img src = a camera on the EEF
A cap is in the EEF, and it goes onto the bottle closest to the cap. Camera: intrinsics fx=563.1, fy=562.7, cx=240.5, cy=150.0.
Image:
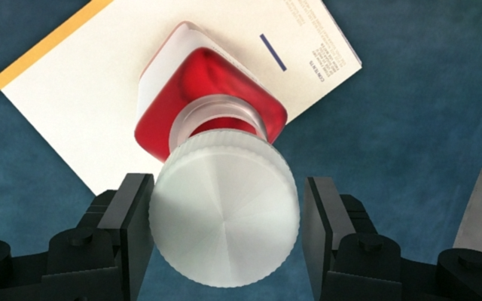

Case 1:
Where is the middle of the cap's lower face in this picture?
(226, 196)
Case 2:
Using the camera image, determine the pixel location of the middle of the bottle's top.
(225, 158)
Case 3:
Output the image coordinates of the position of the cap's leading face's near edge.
(202, 131)
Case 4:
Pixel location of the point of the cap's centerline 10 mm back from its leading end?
(225, 208)
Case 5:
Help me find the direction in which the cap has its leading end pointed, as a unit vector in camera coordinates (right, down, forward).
[0.01, -0.28, 0.96]
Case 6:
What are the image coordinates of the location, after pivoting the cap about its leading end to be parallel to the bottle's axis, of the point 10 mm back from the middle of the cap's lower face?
(231, 209)
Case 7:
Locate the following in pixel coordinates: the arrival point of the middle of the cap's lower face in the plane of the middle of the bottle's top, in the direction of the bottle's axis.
(209, 147)
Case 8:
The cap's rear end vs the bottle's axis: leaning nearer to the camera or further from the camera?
nearer
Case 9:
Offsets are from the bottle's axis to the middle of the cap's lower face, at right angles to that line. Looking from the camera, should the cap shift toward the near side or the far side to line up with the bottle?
Far side
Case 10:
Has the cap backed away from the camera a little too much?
No
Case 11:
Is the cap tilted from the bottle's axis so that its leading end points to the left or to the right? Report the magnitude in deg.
8 deg right
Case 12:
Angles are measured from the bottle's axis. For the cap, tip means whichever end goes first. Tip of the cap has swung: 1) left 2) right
2
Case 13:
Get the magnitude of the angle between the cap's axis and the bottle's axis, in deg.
10
